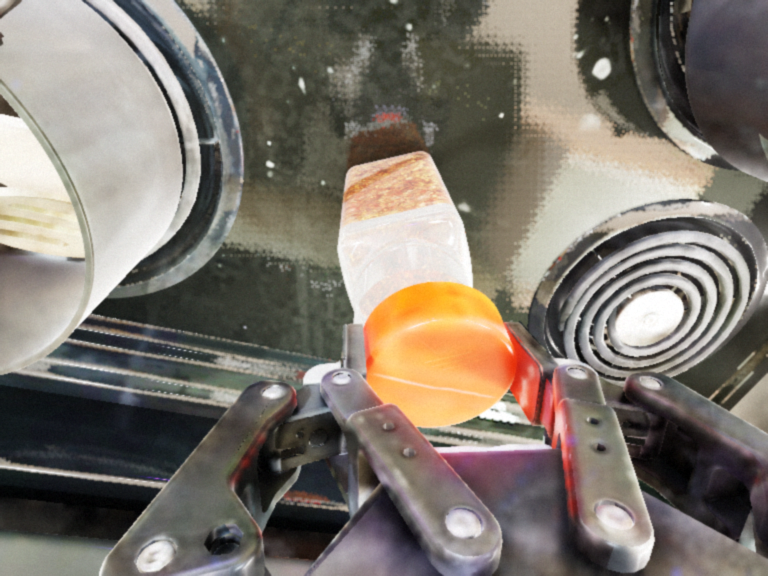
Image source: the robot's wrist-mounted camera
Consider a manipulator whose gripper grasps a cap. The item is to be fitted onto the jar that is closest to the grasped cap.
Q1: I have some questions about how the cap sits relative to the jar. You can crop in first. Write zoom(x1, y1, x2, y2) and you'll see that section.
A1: zoom(300, 240, 550, 490)
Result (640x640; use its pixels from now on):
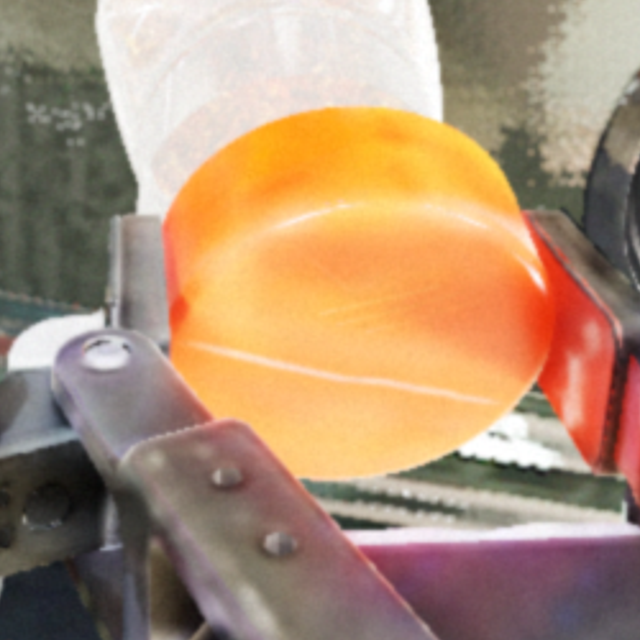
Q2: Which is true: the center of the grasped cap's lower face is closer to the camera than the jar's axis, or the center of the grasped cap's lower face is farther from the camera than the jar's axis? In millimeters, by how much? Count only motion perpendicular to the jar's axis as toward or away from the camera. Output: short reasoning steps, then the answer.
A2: Leading end at (335, 252), jar at (297, 215)
Gap along the axis ≈ 6.1 mm
Pushed straight on, it lands at (330, 227)
Its miss has a component of 18.5 px farther from the camera
Scale that way ≈ 5.05 px/mm
Offset = 18.5 / 5.05 = 3.7 mm
So: farther, 3.7 mm
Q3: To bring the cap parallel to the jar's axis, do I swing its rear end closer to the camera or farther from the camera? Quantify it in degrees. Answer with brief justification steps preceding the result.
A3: Leading end at (335, 252)
20 mm back along its center line: (357, 349)
If it were straight, that would be at (354, 342)
The difference has a component of 7.3 px farther from the camera
At about 5.3 px/mm, that's 7.3 / 5.3 = 1.4 mm
Its rear end leans asin(1.4 / 20) = 4° that way, so its leading end points closer to the camera
So: closer, 4°
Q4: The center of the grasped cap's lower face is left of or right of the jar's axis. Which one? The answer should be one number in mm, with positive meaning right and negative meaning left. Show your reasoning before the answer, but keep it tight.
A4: Leading end at (335, 252), jar at (297, 215)
Gap along the axis ≈ 6.1 mm
Pushed straight on, it lands at (330, 227)
Its miss has a component of 30.5 px right
Scale that way ≈ 6.36 px/mm
Offset = 30.5 / 6.36 = 4.8 mm
So: +4.8
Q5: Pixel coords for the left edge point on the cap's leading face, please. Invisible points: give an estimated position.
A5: (158, 285)
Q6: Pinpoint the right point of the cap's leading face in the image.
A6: (516, 217)
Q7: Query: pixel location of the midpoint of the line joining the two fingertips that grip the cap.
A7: (333, 261)
